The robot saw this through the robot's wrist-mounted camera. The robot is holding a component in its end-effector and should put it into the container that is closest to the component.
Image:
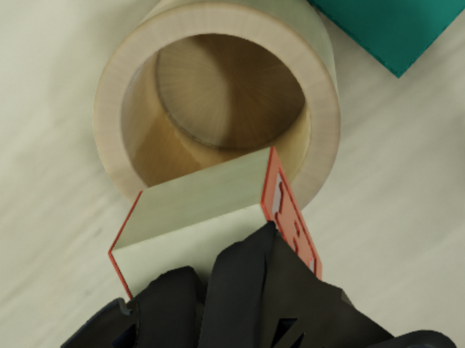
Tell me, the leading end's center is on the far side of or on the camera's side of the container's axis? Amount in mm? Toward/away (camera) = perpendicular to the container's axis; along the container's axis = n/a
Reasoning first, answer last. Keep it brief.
Leading end at [232, 227], container at [215, 128]
Gap along the axis ≈ 24.7 mm
Pushed straight in, it lands at [240, 185]
Its miss has a component of 48.7 px away from the camera
Scale that way ≈ 3.99 px/mm
Offset = 48.7 / 3.99 = 12.2 mm
Final answer: 12.2 mm to the far side
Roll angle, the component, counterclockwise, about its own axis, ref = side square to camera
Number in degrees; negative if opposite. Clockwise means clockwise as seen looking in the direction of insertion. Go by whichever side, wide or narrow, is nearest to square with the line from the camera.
35
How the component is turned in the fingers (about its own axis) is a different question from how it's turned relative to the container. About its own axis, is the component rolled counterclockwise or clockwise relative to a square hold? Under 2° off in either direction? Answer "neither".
Clockwise
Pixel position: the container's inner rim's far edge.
[193, 212]
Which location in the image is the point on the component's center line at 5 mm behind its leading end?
[229, 238]
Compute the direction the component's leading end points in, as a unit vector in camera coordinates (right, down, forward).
[0.10, -0.37, 0.92]
